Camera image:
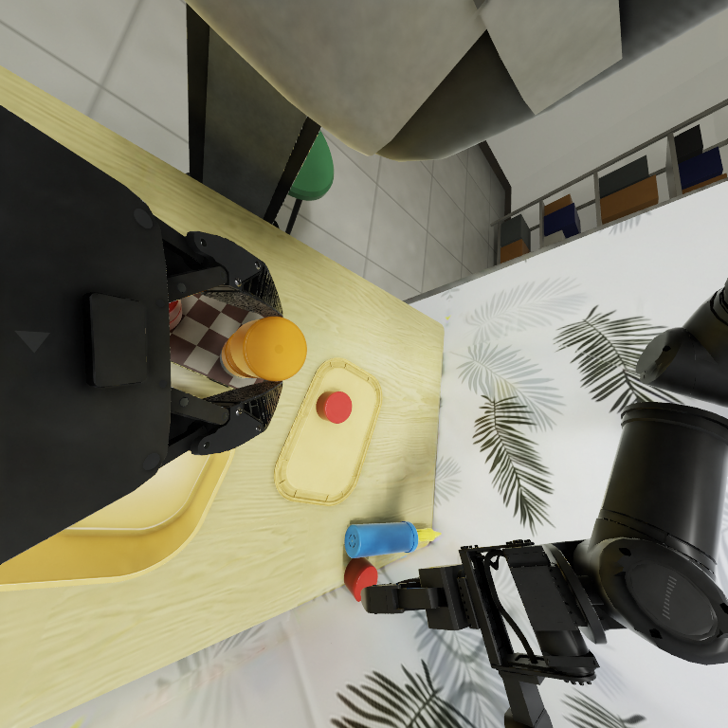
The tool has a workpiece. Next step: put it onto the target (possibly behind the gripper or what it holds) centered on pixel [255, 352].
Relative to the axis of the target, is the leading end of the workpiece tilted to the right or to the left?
Left
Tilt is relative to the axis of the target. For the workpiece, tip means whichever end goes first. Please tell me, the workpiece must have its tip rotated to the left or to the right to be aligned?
To the right.
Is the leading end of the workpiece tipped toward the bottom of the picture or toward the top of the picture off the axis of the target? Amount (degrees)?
Up, 6 deg
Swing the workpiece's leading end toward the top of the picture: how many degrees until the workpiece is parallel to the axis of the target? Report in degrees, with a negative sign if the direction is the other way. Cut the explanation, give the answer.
-6
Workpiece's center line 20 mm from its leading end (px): (270, 349)
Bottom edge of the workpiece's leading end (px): (260, 377)
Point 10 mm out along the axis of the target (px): (257, 351)
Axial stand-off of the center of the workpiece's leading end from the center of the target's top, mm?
Hard to tell from nearly end-on: probably 16 to 43 mm. A side view would help.
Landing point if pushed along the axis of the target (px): (255, 352)
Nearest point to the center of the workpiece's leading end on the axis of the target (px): (262, 349)
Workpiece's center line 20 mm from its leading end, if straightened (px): (268, 346)
